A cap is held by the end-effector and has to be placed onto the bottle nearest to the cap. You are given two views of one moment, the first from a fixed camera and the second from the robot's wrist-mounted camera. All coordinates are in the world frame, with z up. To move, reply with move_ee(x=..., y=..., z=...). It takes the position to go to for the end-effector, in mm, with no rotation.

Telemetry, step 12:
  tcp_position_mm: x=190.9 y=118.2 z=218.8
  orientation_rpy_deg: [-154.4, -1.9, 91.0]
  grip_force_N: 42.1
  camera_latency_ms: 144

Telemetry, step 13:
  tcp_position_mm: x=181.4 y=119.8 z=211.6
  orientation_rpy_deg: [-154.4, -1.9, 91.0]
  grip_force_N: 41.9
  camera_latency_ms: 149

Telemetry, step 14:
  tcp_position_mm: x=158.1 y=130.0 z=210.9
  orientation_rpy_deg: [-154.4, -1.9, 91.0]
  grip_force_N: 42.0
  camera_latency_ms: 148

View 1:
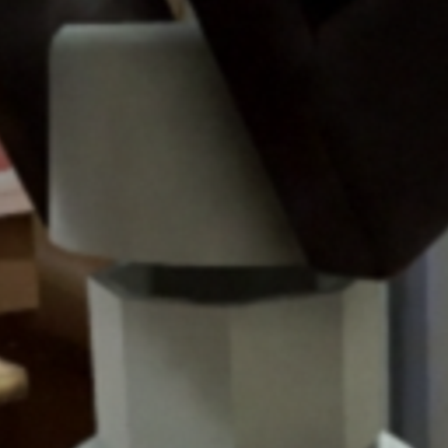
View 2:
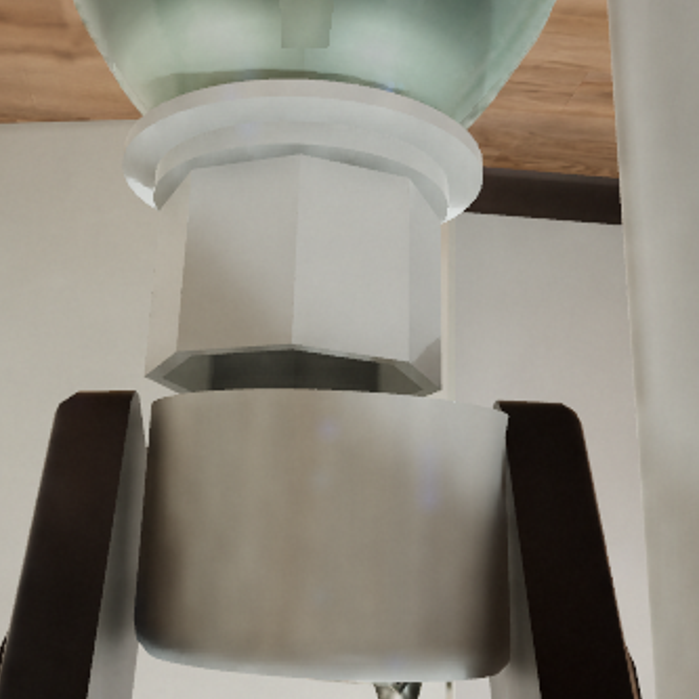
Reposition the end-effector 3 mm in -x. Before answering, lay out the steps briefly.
Now at x=158.1 y=130.0 z=210.9
Move by x=-3.0 y=0.0 z=0.0
x: 158.1 - 3.0 = 155.1
y: 130.0 + 0.0 = 130.0
z: 210.9 + 0.0 = 210.9
So: move_ee(x=155.1, y=130.0, z=210.9)
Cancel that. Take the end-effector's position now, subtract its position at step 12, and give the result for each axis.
x=-32.8 y=11.8 z=-7.9
